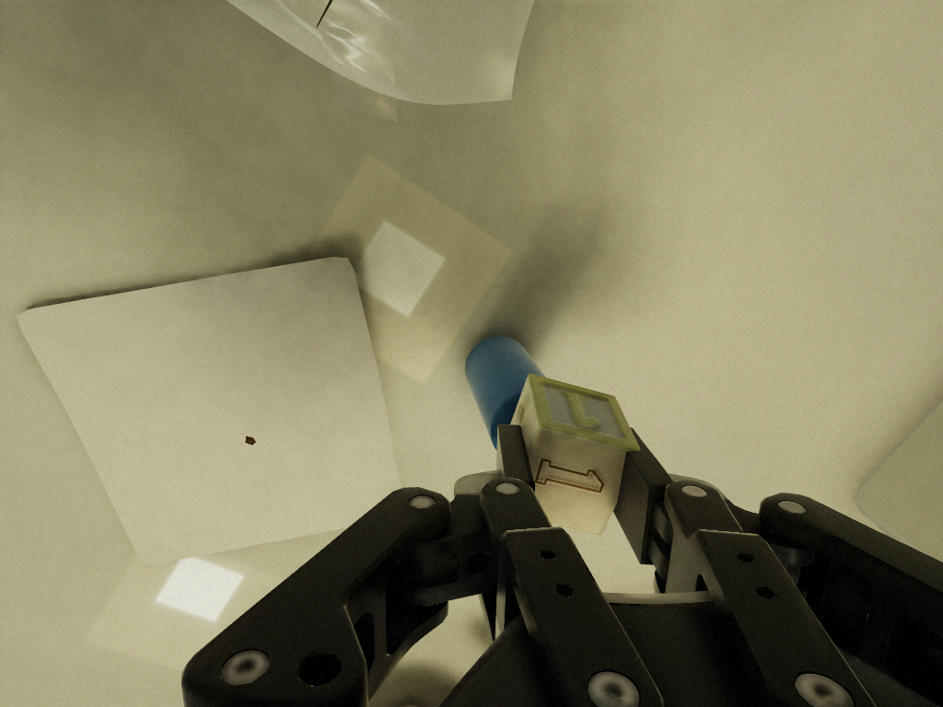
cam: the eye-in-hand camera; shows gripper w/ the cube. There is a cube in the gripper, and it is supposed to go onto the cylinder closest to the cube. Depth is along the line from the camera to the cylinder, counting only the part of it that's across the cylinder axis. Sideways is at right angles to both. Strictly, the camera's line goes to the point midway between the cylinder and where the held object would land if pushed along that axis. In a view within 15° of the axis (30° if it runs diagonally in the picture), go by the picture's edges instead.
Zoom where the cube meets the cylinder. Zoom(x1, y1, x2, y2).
zoom(450, 320, 650, 520)
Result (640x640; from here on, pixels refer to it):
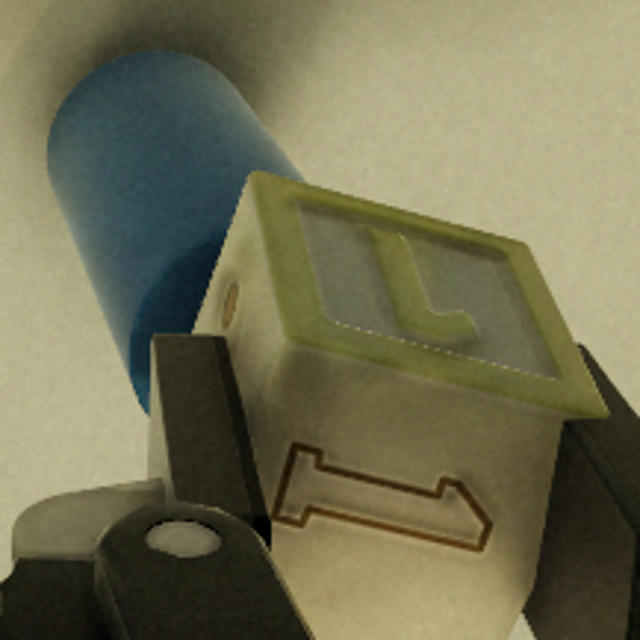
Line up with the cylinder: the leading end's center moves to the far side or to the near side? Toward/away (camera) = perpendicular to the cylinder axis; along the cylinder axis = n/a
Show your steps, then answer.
Leading end at (340, 332), cylinder at (262, 347)
Gap along the axis ≈ 10.3 mm
Pushed straight on, it lands at (311, 288)
Its miss has a component of 25.3 px to the near side
Scale that way ≈ 8.18 px/mm
Offset = 25.3 / 8.18 = 3.1 mm
Answer: Far side
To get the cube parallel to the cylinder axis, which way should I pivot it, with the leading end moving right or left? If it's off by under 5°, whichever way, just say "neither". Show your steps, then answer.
Leading end at (340, 332)
30 mm back along its center line: (394, 517)
If it were straight, that would be at (447, 493)
The difference has a component of 57.3 px left
At about 11.78 px/mm, that's 57.3 / 11.78 = 4.9 mm
Its back end leans asin(4.9 / 30) = 9° that way, so its leading end points right
Answer: Left
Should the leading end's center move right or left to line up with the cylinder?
Left
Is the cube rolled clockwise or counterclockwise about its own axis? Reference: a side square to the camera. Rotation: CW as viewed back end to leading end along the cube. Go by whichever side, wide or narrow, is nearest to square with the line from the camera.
Clockwise
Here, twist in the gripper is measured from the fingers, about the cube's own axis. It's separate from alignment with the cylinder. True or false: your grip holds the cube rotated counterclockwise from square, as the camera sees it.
False
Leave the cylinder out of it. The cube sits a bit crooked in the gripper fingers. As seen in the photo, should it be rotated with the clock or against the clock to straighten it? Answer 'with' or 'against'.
against
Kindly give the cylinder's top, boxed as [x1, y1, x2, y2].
[130, 223, 390, 467]
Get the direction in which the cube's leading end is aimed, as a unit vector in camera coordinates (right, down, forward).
[-0.02, -0.41, 0.91]
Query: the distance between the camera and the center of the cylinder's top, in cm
19.5 cm
